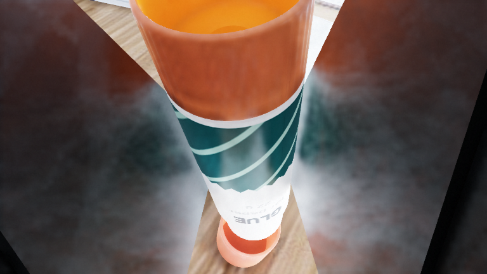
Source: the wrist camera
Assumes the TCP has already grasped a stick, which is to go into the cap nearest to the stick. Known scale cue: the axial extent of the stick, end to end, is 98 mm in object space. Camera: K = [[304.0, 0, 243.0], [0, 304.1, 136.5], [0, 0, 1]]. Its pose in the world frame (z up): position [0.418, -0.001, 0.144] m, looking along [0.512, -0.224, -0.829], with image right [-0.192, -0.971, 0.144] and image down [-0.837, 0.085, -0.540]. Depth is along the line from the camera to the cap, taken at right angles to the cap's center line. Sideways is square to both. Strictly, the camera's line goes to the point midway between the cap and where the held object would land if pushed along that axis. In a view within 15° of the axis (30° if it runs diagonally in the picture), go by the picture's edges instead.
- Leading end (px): (253, 210)
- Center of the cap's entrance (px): (250, 224)
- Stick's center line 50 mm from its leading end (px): (245, 149)
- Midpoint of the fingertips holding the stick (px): (244, 145)
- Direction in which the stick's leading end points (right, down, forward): [0.08, 0.54, 0.84]
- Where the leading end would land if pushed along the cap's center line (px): (249, 218)
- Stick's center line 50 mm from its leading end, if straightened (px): (285, 148)
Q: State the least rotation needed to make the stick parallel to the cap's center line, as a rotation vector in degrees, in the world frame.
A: [12, -2, 0]
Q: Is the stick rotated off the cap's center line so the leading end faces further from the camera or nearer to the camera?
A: Further
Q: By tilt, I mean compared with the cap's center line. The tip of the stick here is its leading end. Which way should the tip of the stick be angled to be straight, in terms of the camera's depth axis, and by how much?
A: Toward the camera, 6°
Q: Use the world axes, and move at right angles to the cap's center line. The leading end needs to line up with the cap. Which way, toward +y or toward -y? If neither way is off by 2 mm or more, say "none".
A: none
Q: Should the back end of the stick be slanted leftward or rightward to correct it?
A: It should be slanted rightward.
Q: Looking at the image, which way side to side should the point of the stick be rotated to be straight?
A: Left
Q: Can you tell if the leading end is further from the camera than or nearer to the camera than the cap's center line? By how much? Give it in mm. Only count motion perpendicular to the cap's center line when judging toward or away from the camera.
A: Further, 2.2 mm
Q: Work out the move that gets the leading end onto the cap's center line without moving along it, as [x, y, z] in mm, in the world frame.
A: [-2.7, 0.1, 0.0]
